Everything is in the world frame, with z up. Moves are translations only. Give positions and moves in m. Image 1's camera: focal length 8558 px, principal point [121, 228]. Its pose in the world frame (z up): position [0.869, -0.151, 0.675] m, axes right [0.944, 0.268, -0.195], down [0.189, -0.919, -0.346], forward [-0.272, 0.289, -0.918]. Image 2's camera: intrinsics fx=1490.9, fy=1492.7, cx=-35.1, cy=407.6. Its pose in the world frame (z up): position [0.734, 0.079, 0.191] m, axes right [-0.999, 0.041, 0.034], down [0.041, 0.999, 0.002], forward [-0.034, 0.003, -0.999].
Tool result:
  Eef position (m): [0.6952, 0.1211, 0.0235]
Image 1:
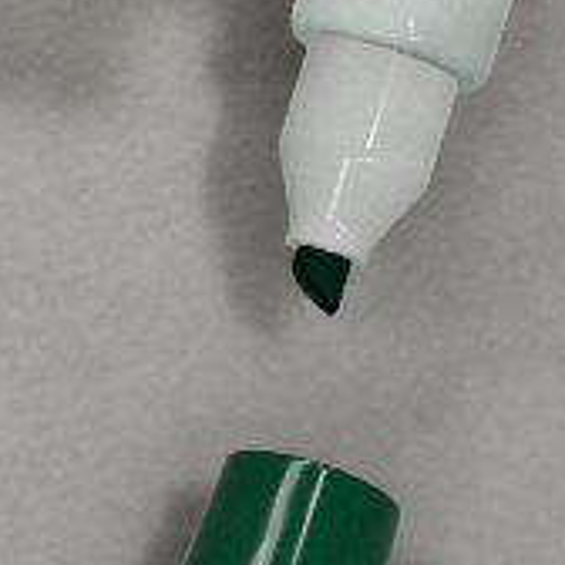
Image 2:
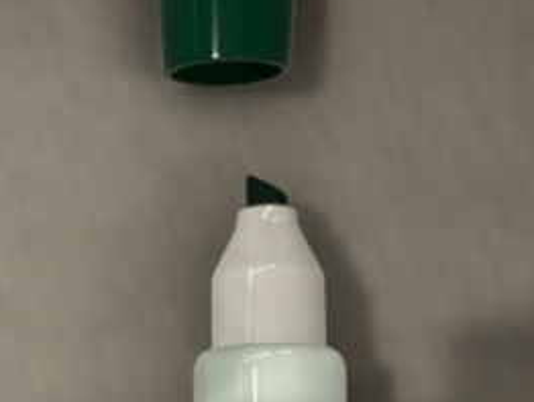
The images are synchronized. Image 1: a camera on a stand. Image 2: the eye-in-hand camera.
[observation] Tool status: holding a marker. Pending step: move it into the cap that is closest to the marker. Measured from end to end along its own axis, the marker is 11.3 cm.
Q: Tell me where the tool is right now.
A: [0.6952, 0.1211, 0.0235]
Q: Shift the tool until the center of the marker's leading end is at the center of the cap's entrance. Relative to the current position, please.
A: [0.0022, -0.0133, -0.0054]
